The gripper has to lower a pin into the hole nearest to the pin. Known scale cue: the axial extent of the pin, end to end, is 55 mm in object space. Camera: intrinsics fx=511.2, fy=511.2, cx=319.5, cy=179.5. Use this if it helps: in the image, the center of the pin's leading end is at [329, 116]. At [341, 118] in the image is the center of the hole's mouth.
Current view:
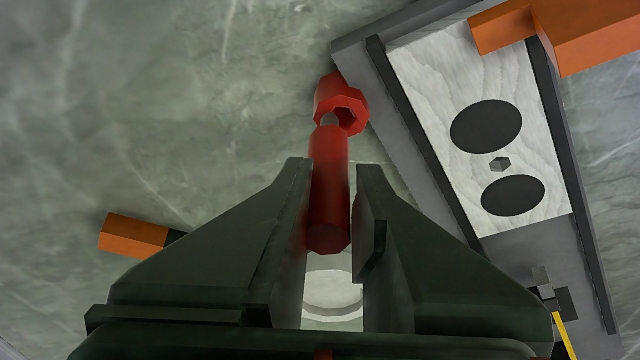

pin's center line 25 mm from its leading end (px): [328, 164]
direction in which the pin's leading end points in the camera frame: [0.03, -0.67, 0.74]
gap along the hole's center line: 1.2 mm
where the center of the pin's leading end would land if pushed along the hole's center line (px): [329, 113]
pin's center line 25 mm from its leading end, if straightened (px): [328, 167]
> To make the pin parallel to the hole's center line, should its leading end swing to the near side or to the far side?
near side
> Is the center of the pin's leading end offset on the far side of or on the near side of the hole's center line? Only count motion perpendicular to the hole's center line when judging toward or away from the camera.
near side
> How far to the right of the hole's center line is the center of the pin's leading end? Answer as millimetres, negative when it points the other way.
-3.8
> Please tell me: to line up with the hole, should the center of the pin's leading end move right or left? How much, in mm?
right, 3.8 mm
